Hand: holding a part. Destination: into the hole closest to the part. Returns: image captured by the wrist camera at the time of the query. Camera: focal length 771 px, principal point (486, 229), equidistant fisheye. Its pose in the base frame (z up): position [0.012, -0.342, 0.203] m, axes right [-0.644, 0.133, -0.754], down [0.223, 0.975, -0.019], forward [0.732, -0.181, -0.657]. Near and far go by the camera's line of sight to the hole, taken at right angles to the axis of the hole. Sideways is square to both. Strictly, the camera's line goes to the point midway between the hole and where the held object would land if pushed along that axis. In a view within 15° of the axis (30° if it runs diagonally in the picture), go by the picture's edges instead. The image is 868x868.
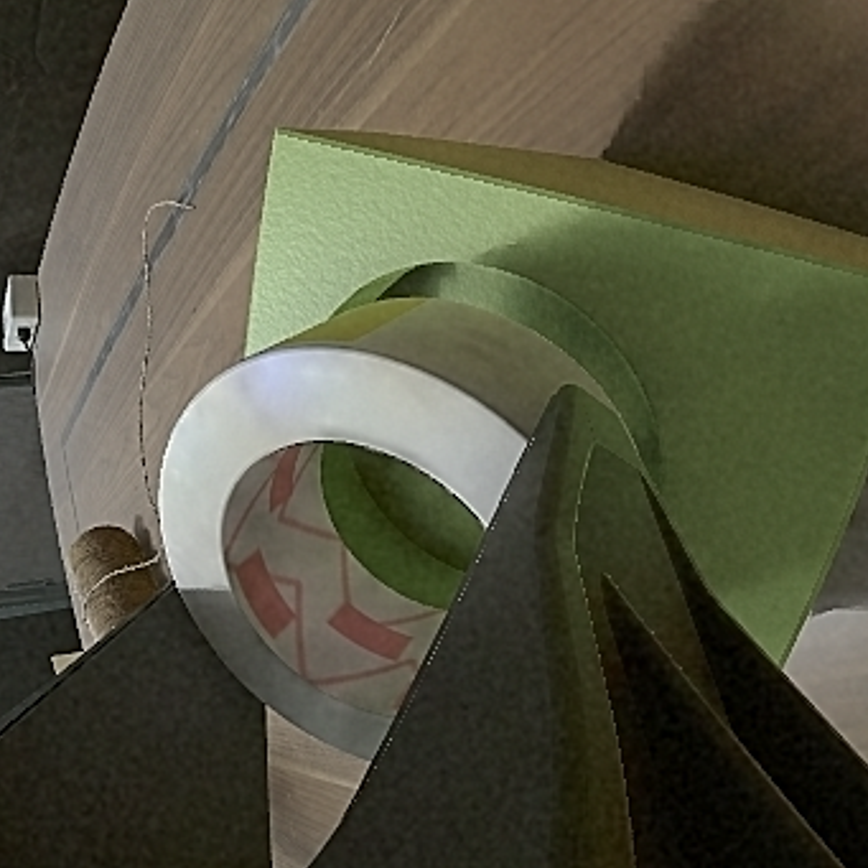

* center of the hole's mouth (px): (461, 460)
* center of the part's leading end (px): (438, 501)
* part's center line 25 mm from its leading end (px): (369, 581)
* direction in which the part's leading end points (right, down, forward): [0.31, -0.12, 0.94]
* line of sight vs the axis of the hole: 32°
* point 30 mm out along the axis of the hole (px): (376, 537)
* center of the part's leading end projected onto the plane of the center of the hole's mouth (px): (462, 477)
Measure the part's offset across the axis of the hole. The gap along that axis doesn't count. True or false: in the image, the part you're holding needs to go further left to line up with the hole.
True
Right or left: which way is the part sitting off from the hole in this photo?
right
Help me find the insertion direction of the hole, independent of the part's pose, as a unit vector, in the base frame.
[0.44, -0.21, -0.87]
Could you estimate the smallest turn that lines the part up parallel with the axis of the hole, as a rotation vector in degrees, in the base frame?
[2, 2, 1]
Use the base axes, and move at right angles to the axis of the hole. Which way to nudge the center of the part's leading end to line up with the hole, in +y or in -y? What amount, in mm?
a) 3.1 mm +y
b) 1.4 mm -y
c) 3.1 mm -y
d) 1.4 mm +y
c
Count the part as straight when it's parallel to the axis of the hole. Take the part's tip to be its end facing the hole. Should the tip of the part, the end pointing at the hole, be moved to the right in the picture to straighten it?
Yes
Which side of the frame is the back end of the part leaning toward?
Right
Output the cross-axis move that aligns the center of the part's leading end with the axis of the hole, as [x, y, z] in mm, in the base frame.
[-0.8, -3.1, 0.4]
